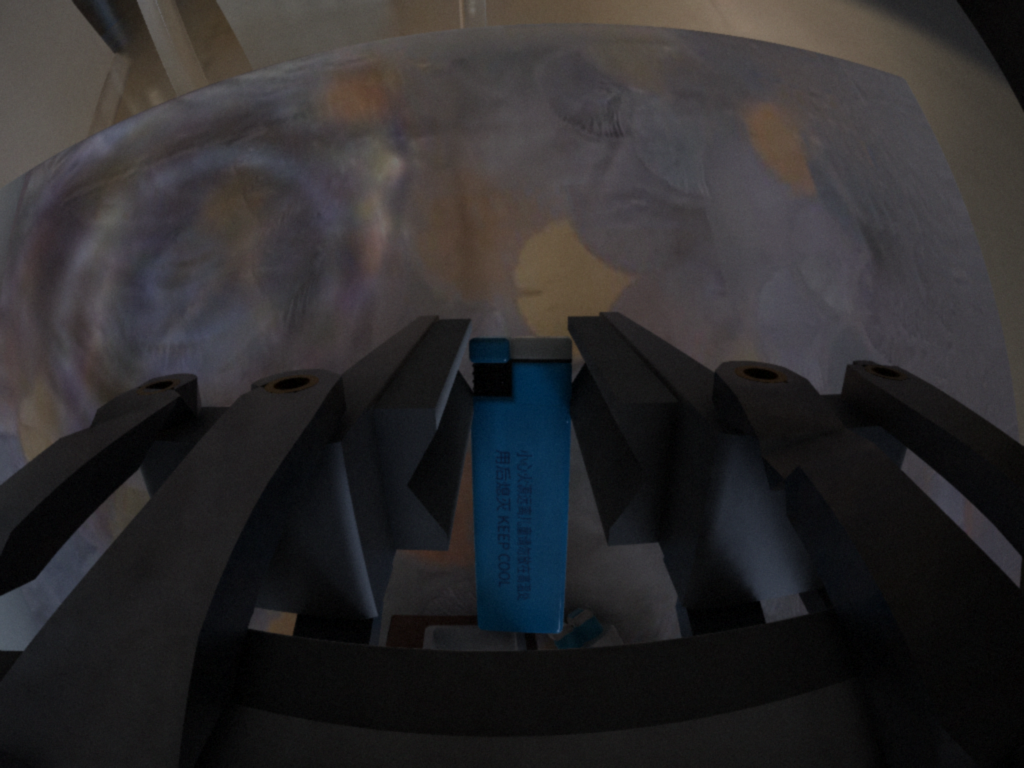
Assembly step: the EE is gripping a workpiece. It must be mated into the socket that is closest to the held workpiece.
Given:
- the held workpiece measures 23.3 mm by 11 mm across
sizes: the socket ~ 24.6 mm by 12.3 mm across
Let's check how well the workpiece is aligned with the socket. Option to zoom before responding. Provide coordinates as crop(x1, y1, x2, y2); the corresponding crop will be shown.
crop(270, 318, 720, 768)
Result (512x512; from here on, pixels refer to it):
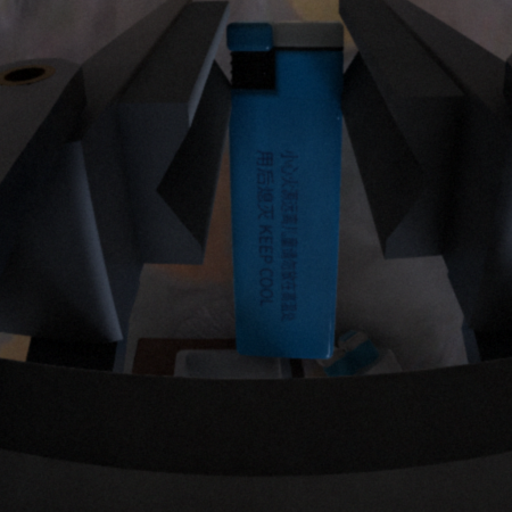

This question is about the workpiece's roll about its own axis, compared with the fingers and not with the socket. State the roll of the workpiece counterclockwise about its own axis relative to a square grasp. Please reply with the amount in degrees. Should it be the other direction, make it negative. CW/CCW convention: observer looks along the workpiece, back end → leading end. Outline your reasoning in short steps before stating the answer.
Across its leading end, its midline runs from (239, 344) to (332, 348)
Square in the fingers, that would run from (238, 346) to (332, 345)
So it's rolled about 5° clockwise
=> -5

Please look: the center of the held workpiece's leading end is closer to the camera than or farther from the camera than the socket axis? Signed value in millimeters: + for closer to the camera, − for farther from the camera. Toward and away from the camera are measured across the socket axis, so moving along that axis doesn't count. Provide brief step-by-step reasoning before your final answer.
Leading end at (285, 347), socket at (232, 368)
Gap along the axis ≈ 8.4 mm
Pushed straight in, it lands at (285, 370)
Its miss has a component of 3.1 px closer to the camera
Scale that way ≈ 2.59 px/mm
Offset = 3.1 / 2.59 = 1.2 mm
=> 1.2

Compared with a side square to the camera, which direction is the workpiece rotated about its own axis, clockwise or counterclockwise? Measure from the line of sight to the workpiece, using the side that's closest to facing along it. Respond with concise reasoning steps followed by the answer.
Across its leading end, its midline runs from (239, 344) to (332, 348)
Square to the camera, that would run from (238, 346) to (332, 346)
So it's rolled about 4° clockwise
=> Clockwise

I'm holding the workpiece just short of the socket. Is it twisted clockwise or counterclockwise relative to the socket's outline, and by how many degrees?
Clockwise, 9 degrees.

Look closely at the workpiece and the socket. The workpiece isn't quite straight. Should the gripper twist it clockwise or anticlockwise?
anticlockwise

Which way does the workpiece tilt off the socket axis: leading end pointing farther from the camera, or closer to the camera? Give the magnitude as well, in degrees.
Closer, 4°

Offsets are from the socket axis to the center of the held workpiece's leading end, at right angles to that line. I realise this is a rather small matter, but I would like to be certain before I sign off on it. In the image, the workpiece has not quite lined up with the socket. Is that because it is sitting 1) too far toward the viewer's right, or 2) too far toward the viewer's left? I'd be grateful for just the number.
1

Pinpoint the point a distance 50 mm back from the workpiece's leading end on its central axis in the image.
(286, 157)

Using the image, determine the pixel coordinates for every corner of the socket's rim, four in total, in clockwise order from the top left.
(186, 352), (278, 351), (282, 382), (183, 384)

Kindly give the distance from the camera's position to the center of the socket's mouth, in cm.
14.7 cm

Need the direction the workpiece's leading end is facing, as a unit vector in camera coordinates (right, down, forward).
[0.00, 0.99, 0.15]

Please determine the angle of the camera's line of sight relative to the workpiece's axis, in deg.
53°

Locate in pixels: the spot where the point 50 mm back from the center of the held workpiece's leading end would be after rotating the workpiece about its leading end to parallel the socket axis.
(288, 163)
